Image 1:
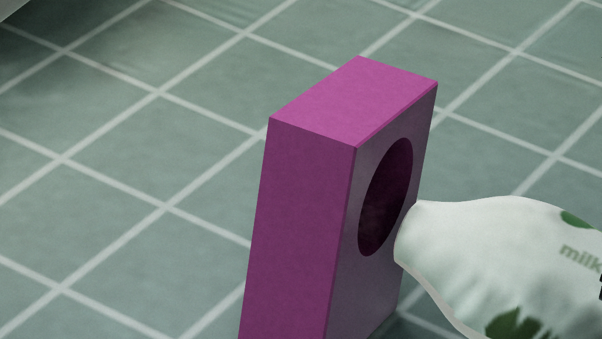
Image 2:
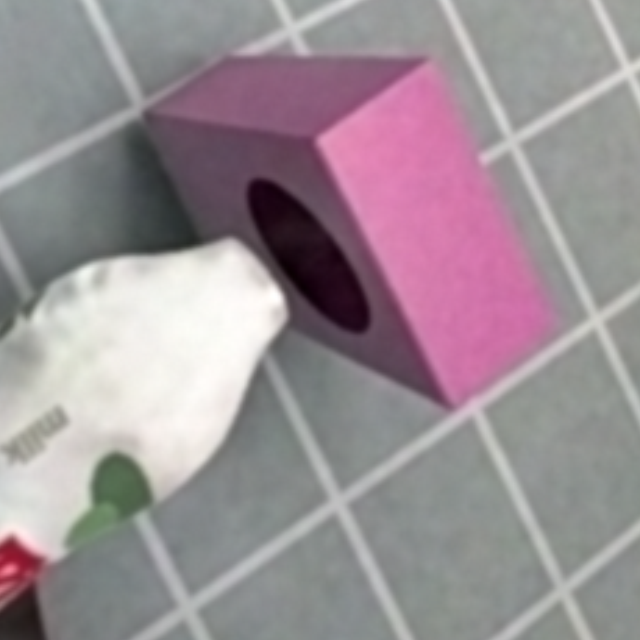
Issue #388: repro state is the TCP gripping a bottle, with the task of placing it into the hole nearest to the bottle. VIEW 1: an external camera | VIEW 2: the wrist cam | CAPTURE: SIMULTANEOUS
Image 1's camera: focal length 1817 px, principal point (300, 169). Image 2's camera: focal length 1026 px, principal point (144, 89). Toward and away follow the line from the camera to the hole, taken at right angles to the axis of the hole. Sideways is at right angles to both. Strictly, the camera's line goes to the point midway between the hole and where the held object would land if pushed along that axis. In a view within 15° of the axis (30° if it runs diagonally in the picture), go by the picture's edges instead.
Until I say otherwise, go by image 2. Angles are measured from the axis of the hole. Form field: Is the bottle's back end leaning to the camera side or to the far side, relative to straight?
The back end leans 4° to the far side.
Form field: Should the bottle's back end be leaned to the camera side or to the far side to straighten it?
The back end should be leaned 4° to the camera side.
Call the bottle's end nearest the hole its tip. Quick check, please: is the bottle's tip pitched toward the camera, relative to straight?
Yes
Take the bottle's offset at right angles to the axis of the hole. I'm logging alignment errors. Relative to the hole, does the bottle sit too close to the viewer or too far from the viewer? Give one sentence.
It sits too far from the viewer.
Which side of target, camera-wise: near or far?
Far.
